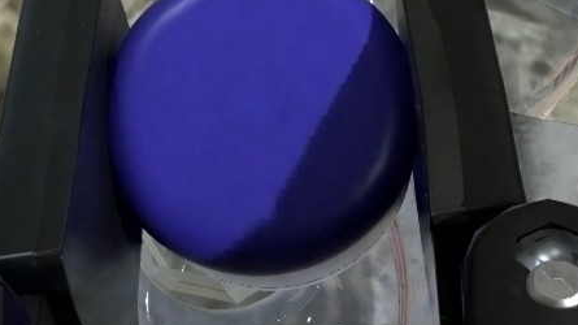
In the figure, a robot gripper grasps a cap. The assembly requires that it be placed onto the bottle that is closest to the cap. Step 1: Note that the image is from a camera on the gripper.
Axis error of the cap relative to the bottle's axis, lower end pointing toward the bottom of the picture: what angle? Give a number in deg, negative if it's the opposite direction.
-1
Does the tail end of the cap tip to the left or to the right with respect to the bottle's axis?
left
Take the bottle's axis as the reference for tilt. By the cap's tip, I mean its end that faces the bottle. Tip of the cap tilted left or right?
Right
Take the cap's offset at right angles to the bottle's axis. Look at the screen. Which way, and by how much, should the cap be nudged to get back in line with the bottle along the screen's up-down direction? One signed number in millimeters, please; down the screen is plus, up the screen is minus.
+1 mm
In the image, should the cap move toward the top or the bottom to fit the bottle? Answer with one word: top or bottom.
bottom
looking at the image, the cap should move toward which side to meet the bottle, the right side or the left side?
the left side
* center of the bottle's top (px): (210, 193)
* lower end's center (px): (272, 149)
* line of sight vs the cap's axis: 12 degrees
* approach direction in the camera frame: [0.03, 0.28, 0.96]
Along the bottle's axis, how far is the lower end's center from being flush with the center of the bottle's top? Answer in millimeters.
Unclear from nearly end-on: about 15 to 31 mm. A side view would help.
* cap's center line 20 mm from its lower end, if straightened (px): (263, 102)
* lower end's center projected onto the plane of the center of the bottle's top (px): (279, 184)
